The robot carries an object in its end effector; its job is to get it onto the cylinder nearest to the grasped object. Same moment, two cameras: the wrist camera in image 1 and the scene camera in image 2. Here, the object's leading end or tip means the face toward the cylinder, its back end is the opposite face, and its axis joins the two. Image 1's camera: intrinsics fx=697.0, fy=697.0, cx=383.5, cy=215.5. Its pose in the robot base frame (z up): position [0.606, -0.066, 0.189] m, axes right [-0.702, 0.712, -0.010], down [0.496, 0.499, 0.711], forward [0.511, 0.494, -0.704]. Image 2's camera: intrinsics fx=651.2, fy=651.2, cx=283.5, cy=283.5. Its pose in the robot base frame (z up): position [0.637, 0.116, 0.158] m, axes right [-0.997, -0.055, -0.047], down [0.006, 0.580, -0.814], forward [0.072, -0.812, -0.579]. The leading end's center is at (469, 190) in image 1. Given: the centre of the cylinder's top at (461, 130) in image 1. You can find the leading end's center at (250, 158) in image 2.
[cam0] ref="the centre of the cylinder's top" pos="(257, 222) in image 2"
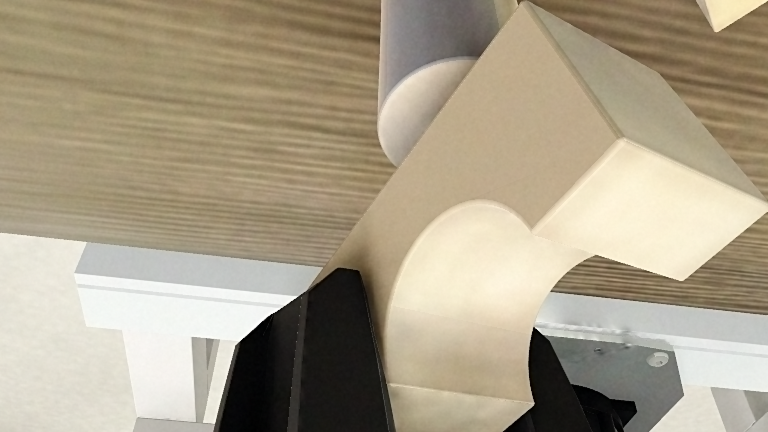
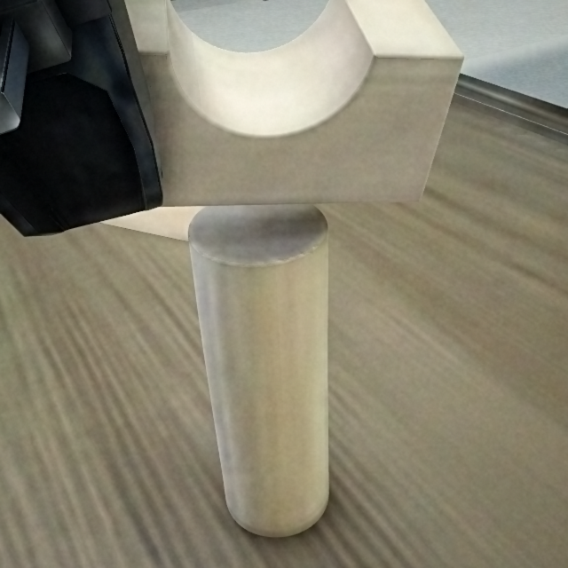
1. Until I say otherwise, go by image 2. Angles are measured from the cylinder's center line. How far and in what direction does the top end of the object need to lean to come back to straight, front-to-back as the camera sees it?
11° away from the camera
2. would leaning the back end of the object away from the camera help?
yes
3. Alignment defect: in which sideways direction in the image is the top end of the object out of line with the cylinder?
Right
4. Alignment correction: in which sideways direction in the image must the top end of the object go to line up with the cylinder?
Left
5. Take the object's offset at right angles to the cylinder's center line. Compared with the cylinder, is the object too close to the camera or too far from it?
Too close
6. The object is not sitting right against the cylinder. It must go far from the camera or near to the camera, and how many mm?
Far from the camera, by 0.6 mm.
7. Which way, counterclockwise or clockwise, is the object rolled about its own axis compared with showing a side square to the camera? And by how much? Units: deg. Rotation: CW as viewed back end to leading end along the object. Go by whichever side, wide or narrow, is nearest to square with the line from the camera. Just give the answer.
counterclockwise, 10°
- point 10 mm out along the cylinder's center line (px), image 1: (465, 167)
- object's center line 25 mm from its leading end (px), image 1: (523, 310)
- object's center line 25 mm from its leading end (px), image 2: (260, 35)
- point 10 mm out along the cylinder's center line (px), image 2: (253, 179)
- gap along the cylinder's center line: 1.49 cm
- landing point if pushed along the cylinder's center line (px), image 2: (256, 224)
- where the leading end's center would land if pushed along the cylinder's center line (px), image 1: (462, 133)
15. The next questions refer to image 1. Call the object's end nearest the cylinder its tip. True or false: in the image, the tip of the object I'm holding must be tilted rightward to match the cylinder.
True
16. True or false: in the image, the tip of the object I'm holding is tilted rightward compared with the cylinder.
False
